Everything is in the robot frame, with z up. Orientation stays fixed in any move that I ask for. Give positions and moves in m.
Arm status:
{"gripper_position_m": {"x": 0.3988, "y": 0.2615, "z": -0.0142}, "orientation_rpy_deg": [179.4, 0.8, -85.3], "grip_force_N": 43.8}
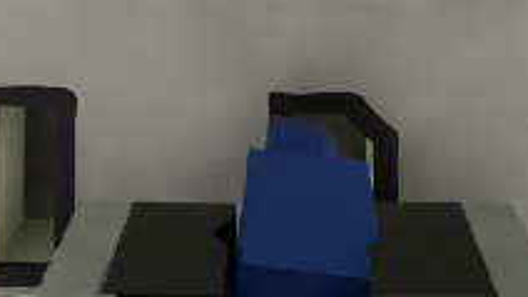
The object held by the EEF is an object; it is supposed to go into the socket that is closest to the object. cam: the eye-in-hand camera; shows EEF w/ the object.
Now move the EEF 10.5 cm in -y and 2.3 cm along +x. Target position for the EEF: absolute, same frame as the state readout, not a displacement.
{"x": 0.4218, "y": 0.1565, "z": -0.0142}

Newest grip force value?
43.8 N
